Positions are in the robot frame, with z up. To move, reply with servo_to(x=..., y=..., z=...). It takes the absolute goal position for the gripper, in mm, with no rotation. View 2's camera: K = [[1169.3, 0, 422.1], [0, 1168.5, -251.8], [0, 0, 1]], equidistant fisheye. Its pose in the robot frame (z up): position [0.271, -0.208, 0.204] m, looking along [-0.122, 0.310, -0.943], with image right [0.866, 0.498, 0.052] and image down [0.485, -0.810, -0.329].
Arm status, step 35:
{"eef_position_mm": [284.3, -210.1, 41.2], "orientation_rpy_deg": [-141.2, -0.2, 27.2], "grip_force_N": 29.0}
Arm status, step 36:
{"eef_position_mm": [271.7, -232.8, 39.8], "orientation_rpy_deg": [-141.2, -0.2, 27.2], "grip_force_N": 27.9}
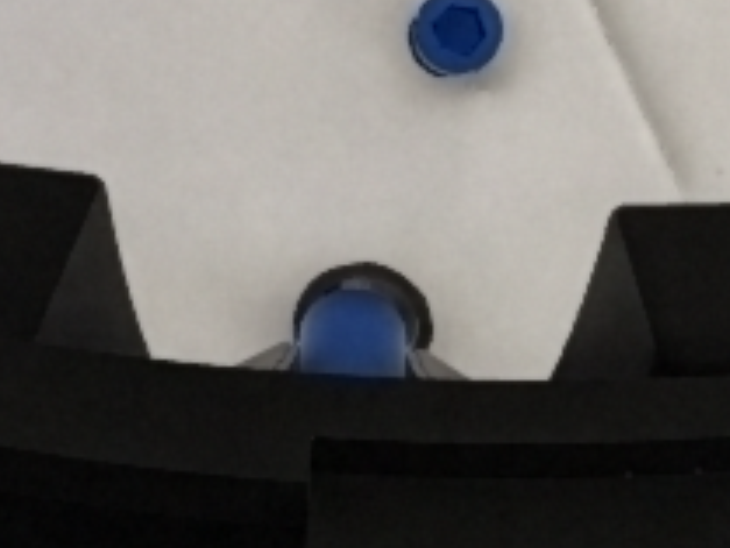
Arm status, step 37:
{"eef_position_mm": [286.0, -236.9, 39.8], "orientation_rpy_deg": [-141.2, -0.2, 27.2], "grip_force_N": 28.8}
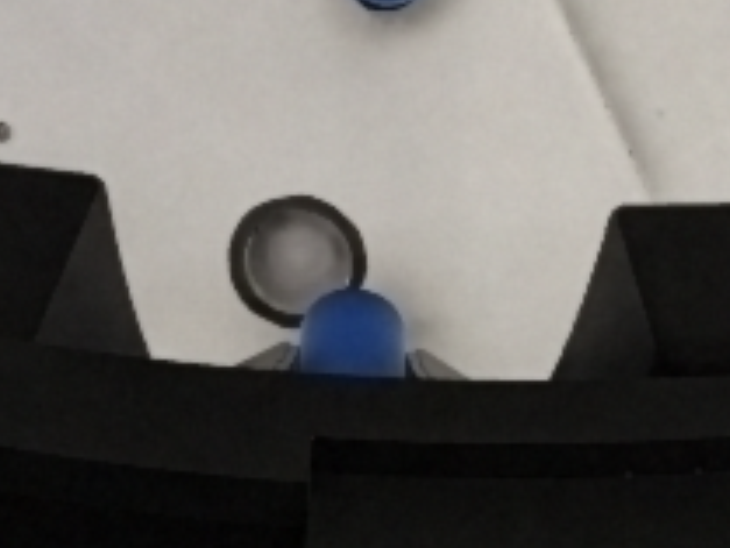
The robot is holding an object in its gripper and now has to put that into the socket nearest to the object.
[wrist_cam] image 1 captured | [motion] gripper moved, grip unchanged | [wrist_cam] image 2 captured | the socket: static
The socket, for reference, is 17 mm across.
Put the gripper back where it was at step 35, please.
servo_to(x=284.3, y=-210.1, z=41.2)
